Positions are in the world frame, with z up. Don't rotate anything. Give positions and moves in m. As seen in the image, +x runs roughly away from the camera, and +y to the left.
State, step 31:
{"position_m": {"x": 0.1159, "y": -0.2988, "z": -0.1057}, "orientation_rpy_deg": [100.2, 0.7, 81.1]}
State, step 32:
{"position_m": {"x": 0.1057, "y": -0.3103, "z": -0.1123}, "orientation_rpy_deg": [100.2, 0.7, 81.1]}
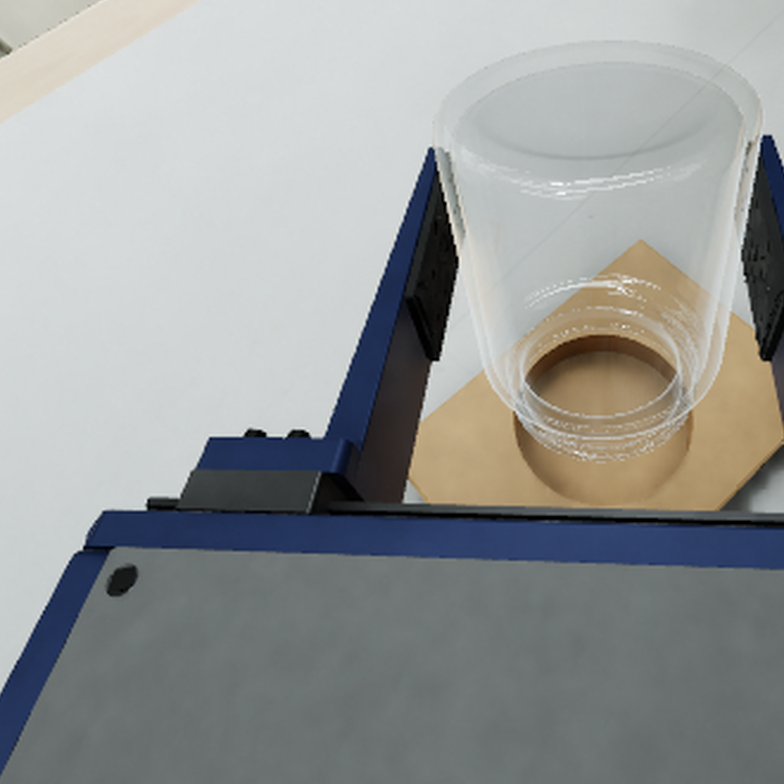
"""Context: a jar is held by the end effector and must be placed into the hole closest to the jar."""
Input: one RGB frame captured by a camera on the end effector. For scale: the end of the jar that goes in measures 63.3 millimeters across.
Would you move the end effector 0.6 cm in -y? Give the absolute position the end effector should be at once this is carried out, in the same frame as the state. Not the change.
{"x": 0.1057, "y": -0.3163, "z": -0.1123}
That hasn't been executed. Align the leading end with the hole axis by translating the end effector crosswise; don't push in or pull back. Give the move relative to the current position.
{"x": -0.0030, "y": 0.0001, "z": 0.0000}
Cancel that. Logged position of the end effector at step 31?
{"x": 0.1159, "y": -0.2988, "z": -0.1057}
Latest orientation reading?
[100.2, 0.7, 81.1]
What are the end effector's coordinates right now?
{"x": 0.1057, "y": -0.3103, "z": -0.1123}
